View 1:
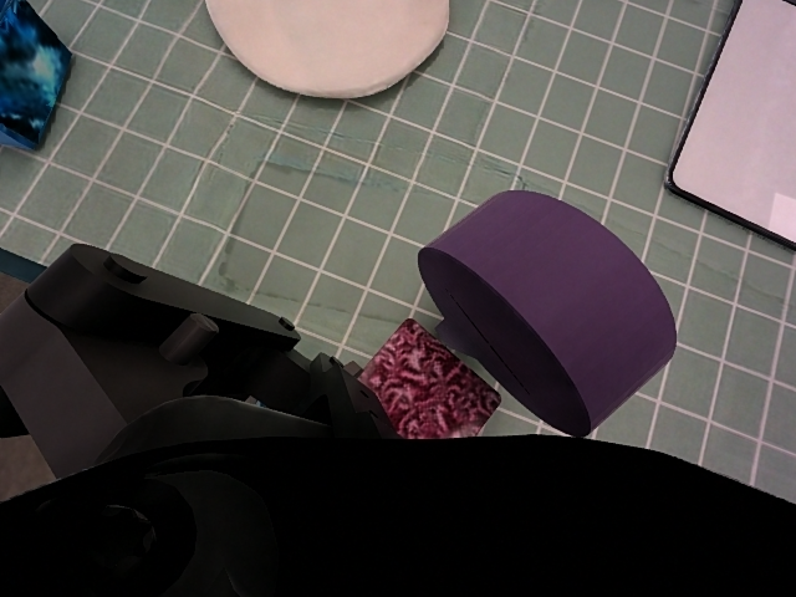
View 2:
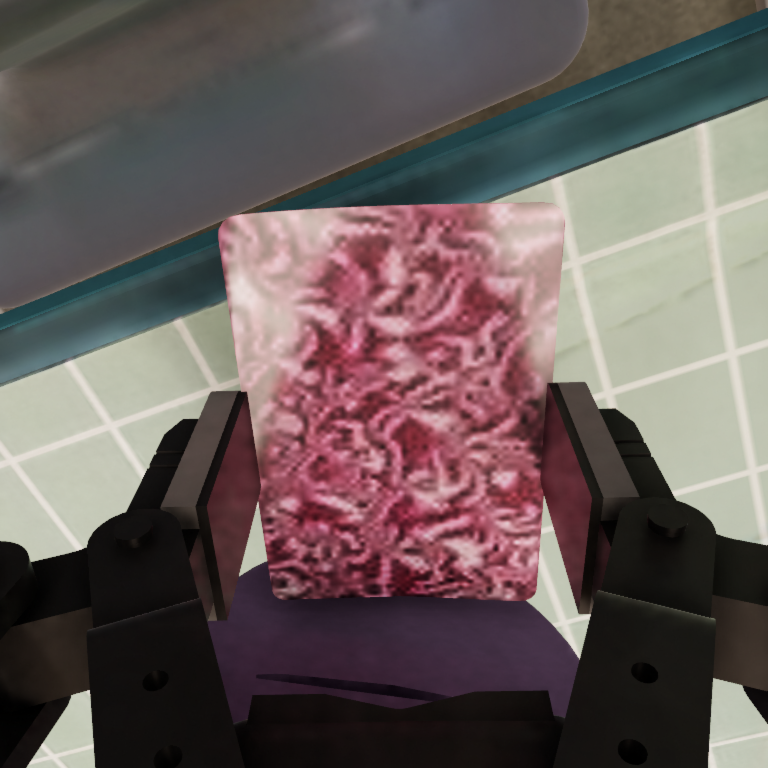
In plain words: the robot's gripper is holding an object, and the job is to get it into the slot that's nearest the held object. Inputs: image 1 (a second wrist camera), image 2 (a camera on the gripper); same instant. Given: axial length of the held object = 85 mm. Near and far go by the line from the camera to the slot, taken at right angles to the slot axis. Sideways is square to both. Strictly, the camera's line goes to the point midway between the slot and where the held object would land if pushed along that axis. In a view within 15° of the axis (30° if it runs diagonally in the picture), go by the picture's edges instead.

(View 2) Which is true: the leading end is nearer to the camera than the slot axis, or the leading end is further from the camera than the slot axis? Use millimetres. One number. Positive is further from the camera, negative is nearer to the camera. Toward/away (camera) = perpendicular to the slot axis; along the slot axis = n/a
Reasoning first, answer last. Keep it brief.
View 2: leading end at (403,598), slot at (393,690)
View 1: leading end at (456,355), slot at (485,340)
Let g be the gap along the axis, d the offset away from view 2's camera, and s the offset to the right in view 2
s ≈ -2.6 mm
In view 2 it looks 18.3 mm out along the axis: 0.64 g + 0.77 d + 0.01 s = 18.3
In view 1 it looks 14.6 mm out along the axis: 0.97 g + 0.22 d - 0.09 s = 14.6
Solving: g = 11.6 mm, d = 14.2 mm
Answer: 14.2
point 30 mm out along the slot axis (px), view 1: (428,386)
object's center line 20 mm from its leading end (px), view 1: (427,390)
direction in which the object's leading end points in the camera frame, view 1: [0.65, -0.75, 0.12]
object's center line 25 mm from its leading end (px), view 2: (400,506)
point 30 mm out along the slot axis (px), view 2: (420,584)
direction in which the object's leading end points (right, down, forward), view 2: [0.04, 0.87, 0.49]
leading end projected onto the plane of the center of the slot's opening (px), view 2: (394,636)
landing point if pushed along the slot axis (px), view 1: (475,339)
